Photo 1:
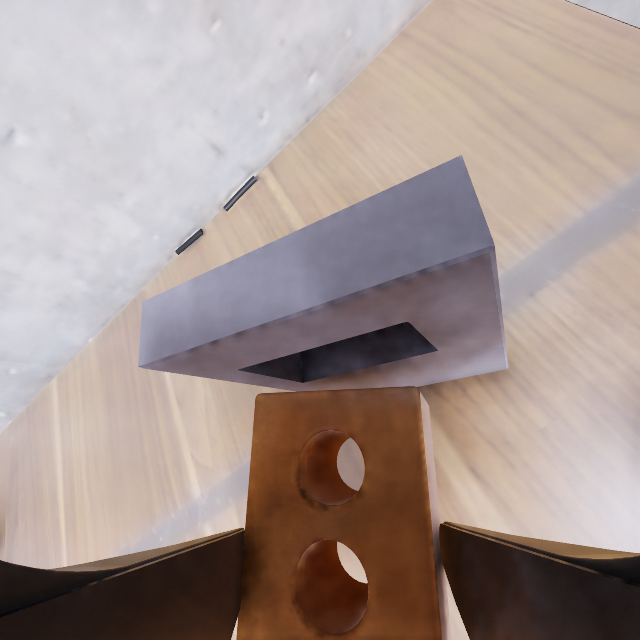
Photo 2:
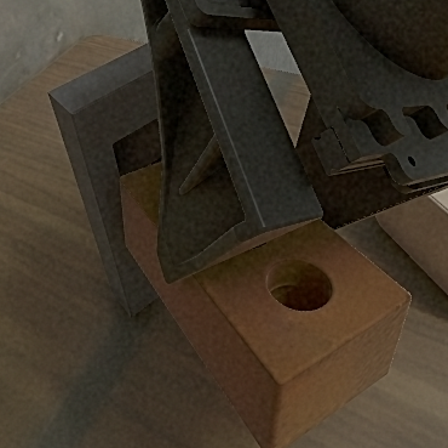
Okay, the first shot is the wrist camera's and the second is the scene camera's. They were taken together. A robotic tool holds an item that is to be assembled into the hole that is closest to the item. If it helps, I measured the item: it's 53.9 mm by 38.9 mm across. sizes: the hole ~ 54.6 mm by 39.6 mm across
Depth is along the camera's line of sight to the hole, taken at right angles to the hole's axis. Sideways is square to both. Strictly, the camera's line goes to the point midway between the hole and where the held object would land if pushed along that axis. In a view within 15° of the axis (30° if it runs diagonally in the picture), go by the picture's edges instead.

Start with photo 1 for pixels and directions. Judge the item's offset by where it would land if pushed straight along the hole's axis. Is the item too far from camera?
Yes

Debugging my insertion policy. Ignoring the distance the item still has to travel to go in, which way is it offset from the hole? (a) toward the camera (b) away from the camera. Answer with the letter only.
b

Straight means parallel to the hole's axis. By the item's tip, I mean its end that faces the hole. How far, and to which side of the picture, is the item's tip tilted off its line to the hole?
8.1° to the right

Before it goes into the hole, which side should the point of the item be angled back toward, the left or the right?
It should be angled back toward the left.

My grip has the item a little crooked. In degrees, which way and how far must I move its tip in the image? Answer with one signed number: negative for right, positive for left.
8.1°
